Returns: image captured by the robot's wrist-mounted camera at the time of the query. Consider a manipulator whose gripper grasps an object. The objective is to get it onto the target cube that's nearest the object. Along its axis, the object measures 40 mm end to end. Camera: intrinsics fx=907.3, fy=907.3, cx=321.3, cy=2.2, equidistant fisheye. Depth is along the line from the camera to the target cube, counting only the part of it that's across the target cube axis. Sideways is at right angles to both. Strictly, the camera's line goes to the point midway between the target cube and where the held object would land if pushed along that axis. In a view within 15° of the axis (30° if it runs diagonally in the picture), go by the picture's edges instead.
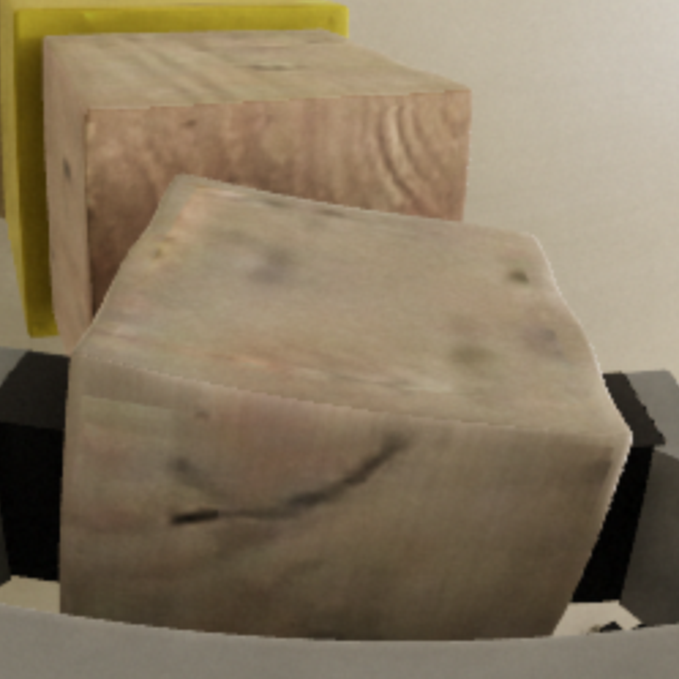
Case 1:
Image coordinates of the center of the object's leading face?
(326, 360)
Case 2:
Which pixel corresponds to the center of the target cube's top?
(289, 291)
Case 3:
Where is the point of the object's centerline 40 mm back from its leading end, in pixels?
(312, 608)
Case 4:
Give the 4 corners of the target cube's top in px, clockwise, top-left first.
(81, 106), (476, 85), (446, 419), (101, 482)
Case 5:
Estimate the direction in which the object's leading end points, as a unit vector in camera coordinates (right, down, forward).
[0.03, -0.13, 0.99]
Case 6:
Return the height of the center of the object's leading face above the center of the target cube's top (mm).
11.8 mm
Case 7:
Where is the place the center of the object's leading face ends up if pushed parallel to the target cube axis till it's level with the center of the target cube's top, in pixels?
(290, 317)
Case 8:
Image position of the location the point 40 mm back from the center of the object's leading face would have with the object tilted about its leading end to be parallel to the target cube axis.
(519, 575)
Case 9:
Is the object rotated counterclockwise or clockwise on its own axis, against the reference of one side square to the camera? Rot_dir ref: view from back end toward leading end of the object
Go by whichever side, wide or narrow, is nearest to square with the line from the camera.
Clockwise
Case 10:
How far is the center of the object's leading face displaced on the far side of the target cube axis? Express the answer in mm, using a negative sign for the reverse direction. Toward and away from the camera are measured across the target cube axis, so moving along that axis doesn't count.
3.2
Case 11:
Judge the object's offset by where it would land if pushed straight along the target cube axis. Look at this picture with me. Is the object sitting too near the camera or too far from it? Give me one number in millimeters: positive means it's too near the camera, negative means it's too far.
-3.2 mm
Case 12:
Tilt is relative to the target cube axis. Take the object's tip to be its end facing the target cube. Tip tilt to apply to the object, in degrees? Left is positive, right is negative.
+20°
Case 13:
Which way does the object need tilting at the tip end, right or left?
Left
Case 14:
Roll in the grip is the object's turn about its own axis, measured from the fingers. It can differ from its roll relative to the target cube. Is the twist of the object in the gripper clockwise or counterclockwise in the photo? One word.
clockwise
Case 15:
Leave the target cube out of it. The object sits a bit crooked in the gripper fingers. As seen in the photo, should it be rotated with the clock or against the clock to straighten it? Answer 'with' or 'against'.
against
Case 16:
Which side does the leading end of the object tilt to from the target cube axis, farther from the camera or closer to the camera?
Farther
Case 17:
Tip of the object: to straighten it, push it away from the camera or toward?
Toward
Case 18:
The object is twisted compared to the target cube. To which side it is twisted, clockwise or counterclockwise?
Clockwise
